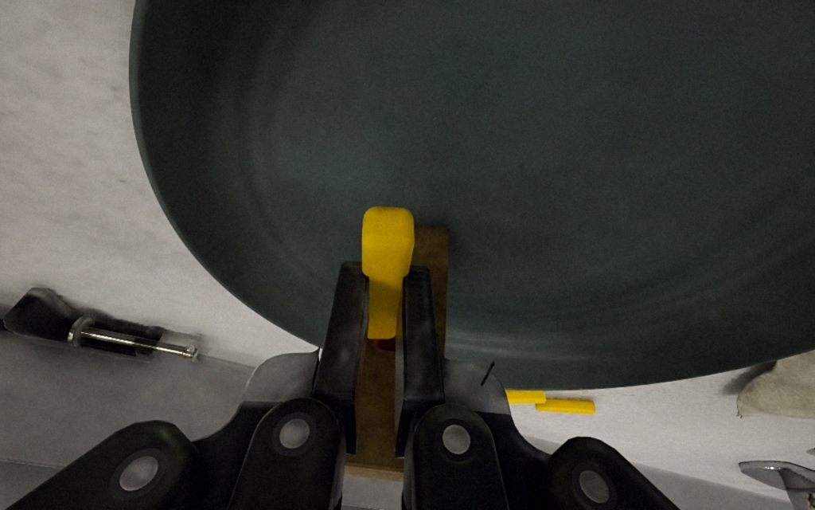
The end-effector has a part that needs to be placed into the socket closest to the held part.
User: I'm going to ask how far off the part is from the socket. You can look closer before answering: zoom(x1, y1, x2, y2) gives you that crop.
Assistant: zoom(290, 220, 450, 380)
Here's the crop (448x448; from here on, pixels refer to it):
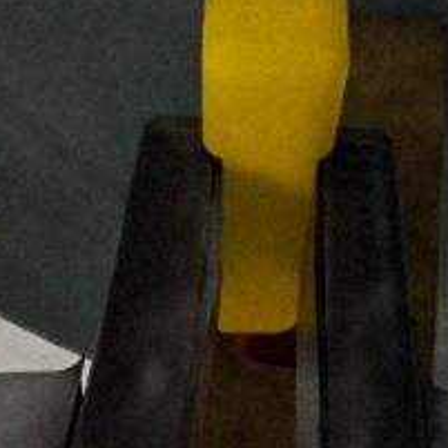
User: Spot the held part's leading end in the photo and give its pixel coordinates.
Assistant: (251, 294)
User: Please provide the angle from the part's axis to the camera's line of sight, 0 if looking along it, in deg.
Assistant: 23
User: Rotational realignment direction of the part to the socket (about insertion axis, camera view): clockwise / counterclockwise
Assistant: clockwise
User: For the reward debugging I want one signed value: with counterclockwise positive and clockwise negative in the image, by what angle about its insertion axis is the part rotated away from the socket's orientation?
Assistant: 7°
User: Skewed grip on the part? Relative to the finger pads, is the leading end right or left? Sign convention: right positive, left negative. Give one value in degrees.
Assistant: 0
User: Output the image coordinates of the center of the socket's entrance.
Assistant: (288, 320)
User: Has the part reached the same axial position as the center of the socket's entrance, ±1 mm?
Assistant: No
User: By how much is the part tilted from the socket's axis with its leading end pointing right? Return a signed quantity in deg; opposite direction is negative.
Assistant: 0
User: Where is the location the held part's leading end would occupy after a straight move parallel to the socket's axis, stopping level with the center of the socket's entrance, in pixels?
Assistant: (249, 330)
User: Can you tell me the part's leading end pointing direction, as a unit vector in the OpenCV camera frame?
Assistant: [-0.10, 0.56, 0.82]
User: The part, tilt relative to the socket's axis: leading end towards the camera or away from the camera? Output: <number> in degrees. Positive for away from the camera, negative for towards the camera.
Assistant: 1
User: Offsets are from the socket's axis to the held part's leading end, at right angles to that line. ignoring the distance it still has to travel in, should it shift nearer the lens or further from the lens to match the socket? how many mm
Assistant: further from the lens, 2 mm
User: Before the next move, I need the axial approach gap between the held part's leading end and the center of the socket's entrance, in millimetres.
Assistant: 11
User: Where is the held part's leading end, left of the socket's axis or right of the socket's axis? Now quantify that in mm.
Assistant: 5 mm left
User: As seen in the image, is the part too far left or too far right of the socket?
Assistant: Too far left
